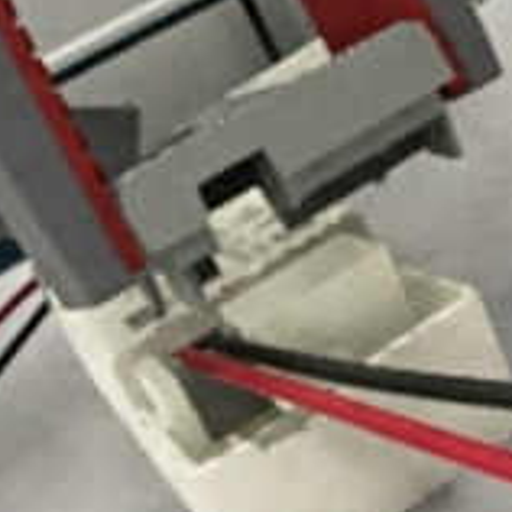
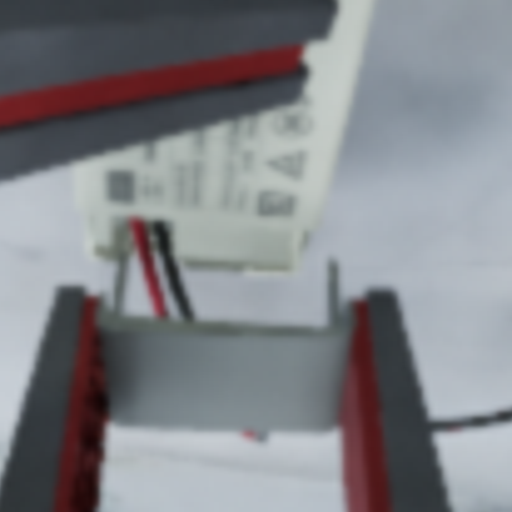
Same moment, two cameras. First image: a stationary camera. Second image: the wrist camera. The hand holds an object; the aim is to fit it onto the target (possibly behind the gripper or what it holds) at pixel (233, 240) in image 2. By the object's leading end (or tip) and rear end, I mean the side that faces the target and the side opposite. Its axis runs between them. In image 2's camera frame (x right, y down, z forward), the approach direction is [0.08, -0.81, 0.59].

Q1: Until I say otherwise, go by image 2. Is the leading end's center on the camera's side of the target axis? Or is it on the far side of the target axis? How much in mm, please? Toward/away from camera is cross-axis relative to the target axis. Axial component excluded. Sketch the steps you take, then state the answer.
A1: Image 2: leading end at (227, 302), target at (233, 240)
Image 1: leading end at (307, 243), target at (300, 276)
Let g be the gap along the axis, d the offset away from image 2's camera, and s the offset to the right in image 2
s ≈ -0.6 mm
In image 2 it looks 10.5 mm out along the axis: 0.8 g + 0.6 d = 10.5
In image 1 it looks 3.1 mm out along the axis: 0.94 g - 0.31 d + 0.11 s = 3.1
Solving: g = 6.3 mm, d = 9.0 mm
So: far side, 9.0 mm

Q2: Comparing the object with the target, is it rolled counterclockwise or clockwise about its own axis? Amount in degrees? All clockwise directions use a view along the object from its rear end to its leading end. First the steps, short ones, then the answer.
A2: Across its leading end, its midline runs from (123, 299) to (331, 305)
Matched to the target, that would run from (123, 294) to (330, 310)
So it's rolled about 4° counterclockwise
So: counterclockwise, 4°

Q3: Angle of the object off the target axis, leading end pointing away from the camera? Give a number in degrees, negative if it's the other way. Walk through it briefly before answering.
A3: If it were straight, the object would be seen about 57° from end-on
It's seen about 46° from end-on
Its rear end leans 57 - 46 = 11° towards the camera, so its leading end points away from the camera
So: 11

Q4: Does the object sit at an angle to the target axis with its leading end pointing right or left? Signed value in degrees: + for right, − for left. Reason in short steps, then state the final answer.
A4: Leading end at (227, 302)
10 mm back along its center line: (225, 347)
If it were straight, that would be at (224, 353)
The difference has a component of 0.6 px right
At about 6.09 px/mm, that's 0.6 / 6.09 = 0.1 mm
Its rear end leans asin(0.1 / 10) = 1° that way, so its leading end points left
So: -1
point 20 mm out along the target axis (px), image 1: (231, 136)
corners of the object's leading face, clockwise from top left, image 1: (157, 322), (383, 182), (467, 159), (207, 324)
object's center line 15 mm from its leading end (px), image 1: (244, 130)
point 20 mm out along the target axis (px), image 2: (228, 345)
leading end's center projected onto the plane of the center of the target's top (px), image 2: (228, 272)
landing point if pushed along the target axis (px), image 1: (330, 289)

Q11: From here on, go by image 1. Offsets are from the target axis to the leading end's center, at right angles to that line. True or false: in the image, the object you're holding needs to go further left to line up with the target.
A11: True
